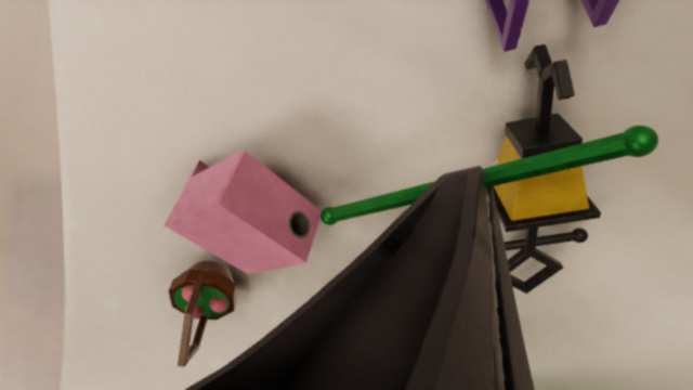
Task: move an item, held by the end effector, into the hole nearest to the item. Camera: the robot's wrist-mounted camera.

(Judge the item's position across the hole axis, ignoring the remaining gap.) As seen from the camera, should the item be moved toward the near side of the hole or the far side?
near

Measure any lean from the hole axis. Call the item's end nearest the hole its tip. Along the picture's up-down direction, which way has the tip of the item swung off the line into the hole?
Upward
